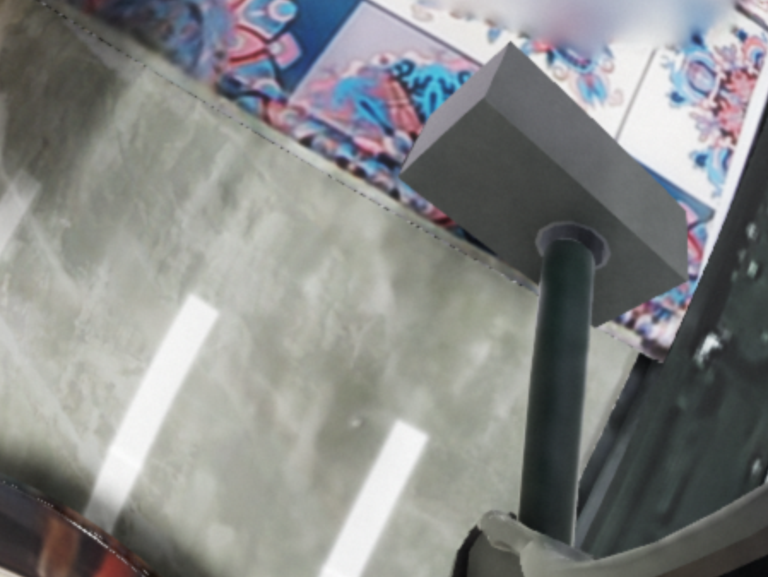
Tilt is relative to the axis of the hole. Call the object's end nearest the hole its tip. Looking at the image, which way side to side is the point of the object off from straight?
Left
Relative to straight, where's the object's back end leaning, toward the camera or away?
It's leaning toward the camera.
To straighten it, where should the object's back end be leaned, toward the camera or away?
It should be leaned away from the camera.
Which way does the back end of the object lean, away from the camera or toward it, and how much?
Toward the camera, 7.7 degrees.
